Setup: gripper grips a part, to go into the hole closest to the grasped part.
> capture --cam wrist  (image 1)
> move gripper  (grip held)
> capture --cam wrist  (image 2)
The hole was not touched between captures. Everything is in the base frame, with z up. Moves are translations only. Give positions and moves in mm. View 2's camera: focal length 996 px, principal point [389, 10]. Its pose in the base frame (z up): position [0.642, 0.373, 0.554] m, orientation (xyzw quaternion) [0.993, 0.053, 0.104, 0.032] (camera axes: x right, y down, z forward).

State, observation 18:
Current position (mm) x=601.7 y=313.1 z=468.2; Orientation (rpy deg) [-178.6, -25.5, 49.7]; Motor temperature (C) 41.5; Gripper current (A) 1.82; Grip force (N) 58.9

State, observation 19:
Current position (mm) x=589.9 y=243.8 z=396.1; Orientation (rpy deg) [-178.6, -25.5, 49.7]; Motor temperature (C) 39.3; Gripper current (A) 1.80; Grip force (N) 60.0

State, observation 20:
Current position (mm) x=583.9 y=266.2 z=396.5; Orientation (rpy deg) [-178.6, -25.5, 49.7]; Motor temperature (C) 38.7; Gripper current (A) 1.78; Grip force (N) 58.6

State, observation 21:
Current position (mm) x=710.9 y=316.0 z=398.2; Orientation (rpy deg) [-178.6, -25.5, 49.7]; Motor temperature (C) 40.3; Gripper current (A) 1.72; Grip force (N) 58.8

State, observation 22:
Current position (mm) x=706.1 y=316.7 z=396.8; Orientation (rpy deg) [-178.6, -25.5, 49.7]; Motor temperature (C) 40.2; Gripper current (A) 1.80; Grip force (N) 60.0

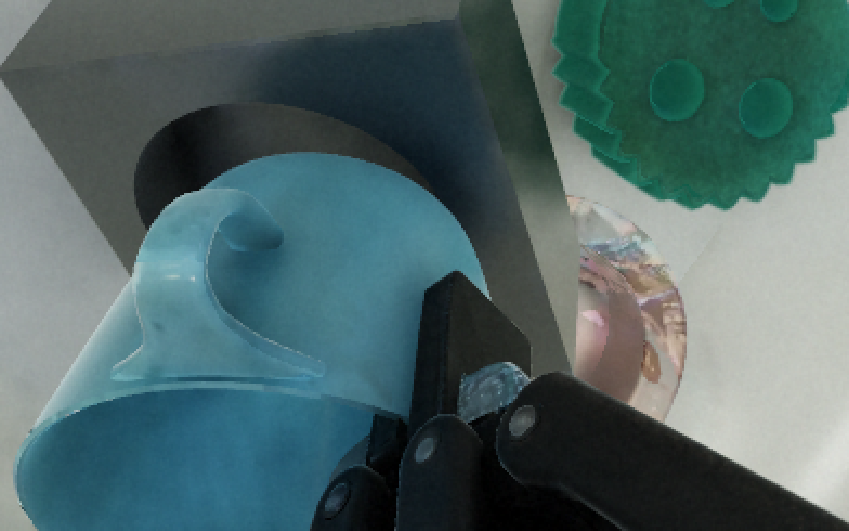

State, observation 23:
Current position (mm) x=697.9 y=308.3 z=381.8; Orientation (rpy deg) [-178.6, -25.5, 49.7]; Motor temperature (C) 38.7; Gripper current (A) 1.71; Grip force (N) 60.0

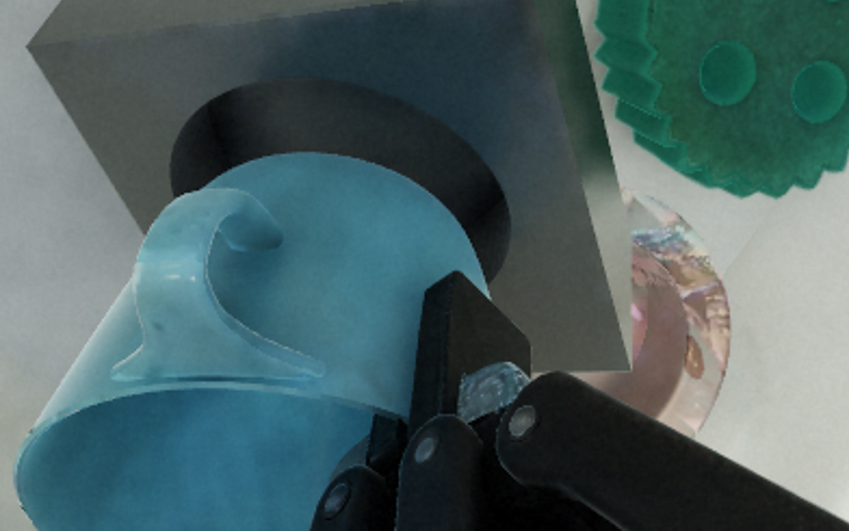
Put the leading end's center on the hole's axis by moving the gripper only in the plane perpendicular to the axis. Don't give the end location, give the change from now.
x=-0.7 y=4.0 z=2.7

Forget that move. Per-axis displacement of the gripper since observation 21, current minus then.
x=-13.0 y=-7.7 z=-16.4

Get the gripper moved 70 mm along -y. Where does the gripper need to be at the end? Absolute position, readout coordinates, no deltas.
x=697.9 y=238.3 z=381.8
